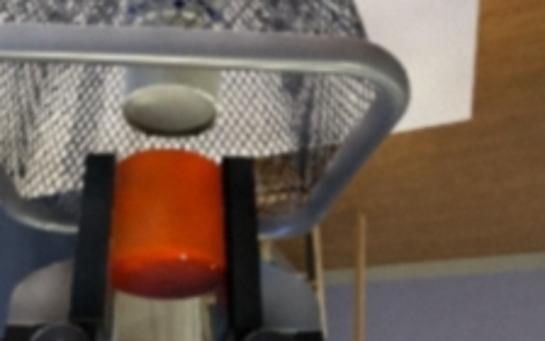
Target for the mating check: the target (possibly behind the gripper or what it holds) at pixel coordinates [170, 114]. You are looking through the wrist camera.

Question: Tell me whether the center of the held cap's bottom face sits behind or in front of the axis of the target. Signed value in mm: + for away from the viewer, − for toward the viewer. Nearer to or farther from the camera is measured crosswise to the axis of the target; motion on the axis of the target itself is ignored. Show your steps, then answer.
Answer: Leading end at [167, 180], target at [170, 114]
Gap along the axis ≈ 15.4 mm
Pushed straight on, it lands at [169, 123]
Its miss has a component of 9.3 px away from the viewer
Scale that way ≈ 2.22 px/mm
Offset = 9.3 / 2.22 = 4.2 mm
=> 4.2
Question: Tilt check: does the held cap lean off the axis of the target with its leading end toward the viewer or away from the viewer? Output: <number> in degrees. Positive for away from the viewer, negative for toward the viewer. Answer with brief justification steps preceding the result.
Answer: Leading end at [167, 180]
20 mm back along its center line: [165, 260]
If it were straight, that would be at [164, 264]
The difference has a component of 2.9 px toward the viewer
At about 1.33 px/mm, that's 2.9 / 1.33 = 2.2 mm
Its tail end leans asin(2.2 / 20) = 6° that way, so its leading end points away from the viewer
=> 6
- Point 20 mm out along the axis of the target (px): [167, 191]
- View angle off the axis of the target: 58°
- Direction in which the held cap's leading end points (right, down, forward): [0.03, -0.87, 0.50]
